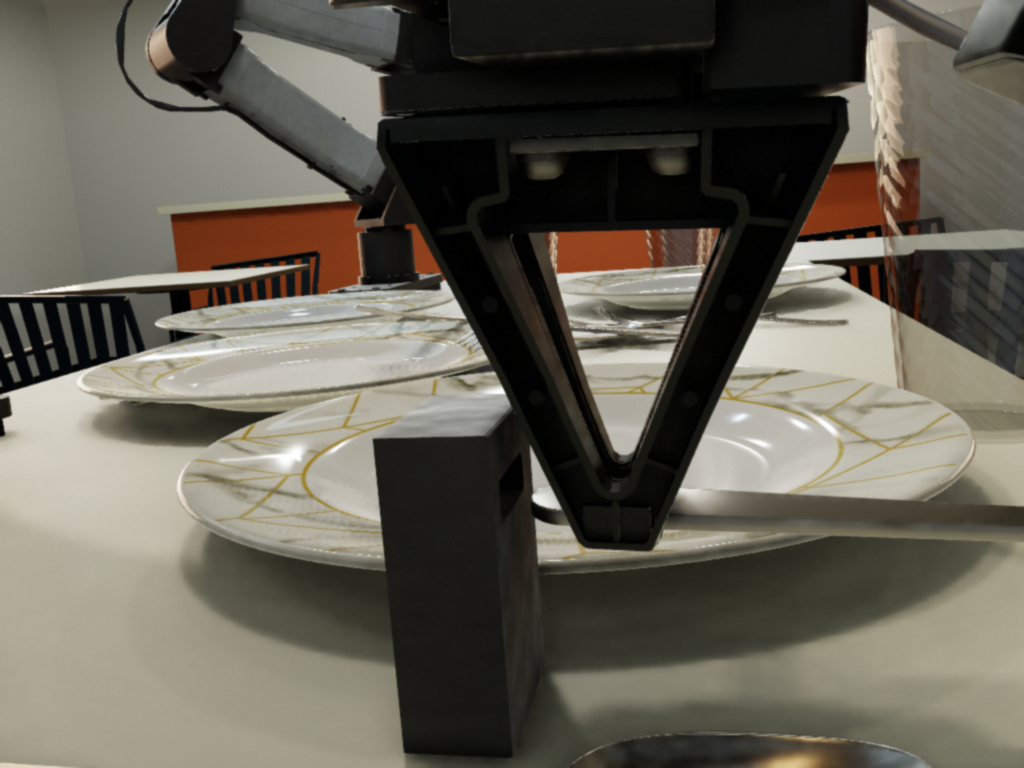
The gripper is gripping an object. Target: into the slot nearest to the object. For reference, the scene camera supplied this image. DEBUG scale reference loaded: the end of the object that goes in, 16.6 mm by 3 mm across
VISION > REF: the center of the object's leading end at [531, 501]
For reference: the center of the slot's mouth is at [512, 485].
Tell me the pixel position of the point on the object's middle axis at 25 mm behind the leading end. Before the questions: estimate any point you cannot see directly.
[665, 507]

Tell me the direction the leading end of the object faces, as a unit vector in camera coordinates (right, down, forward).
[-0.98, -0.02, 0.19]

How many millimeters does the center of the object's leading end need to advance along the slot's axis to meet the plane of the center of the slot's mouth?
3.1 mm

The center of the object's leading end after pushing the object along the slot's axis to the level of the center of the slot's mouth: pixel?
[515, 502]

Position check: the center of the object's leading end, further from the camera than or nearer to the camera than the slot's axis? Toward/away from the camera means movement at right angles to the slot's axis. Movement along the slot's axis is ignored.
Further

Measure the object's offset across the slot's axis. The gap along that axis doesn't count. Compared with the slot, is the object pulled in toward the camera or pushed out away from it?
Pushed out

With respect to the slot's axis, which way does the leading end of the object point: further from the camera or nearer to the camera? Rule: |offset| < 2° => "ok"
ok

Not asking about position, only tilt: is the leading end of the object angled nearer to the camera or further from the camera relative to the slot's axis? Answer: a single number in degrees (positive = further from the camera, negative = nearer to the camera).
-1

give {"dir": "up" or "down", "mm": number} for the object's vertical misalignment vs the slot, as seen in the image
{"dir": "down", "mm": 3.1}

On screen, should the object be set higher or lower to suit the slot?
higher

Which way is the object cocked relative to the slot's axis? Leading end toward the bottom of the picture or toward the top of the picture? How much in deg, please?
Up, 3°

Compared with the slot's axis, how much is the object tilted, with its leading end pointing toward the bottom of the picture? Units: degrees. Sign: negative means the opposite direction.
-3

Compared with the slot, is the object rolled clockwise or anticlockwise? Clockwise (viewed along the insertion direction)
Anticlockwise

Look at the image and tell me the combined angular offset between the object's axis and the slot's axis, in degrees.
3°
